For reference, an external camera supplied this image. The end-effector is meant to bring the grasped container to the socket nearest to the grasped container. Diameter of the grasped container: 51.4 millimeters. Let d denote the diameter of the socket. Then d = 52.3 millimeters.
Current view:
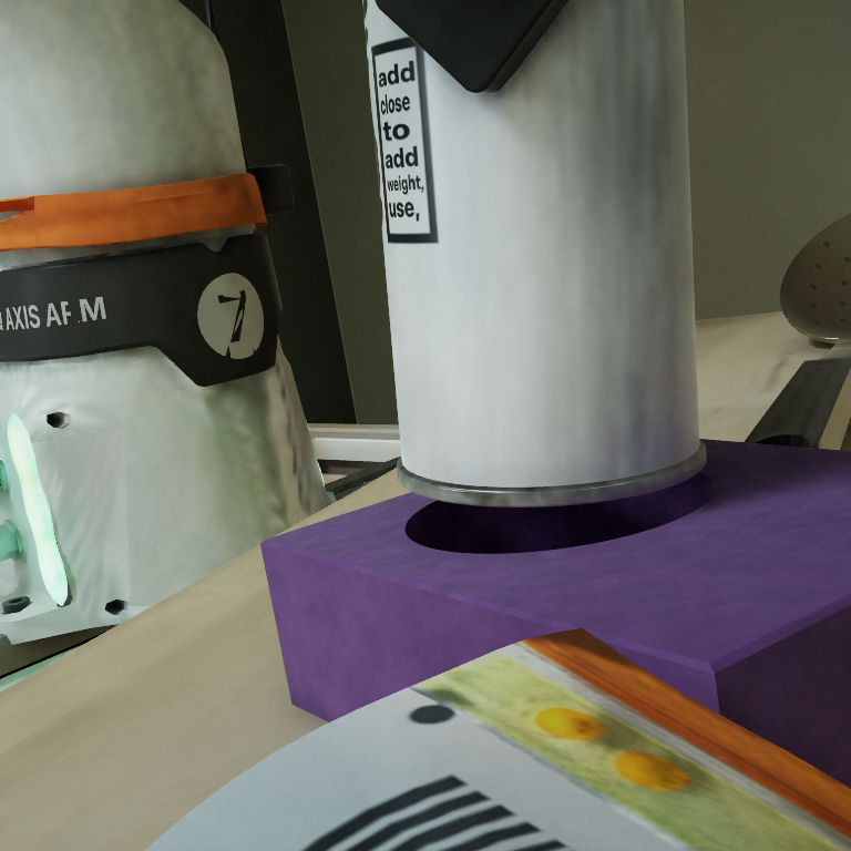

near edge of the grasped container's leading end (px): (555, 507)
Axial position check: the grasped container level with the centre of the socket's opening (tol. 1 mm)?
no
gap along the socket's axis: 6 mm
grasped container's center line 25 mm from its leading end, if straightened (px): (527, 319)
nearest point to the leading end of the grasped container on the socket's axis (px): (552, 466)
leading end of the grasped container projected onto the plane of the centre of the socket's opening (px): (555, 503)
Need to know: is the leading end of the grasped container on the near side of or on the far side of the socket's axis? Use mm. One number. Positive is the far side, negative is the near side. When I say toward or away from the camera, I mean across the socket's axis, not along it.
1
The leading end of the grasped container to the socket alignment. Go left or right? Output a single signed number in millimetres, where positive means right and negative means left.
0
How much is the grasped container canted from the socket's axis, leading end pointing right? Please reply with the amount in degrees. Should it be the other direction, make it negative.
-5
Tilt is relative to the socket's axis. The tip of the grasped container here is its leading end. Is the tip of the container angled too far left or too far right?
Too far left
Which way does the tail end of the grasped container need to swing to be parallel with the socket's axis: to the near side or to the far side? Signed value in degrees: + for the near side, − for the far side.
-1
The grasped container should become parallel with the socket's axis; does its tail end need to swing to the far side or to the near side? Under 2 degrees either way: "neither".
neither
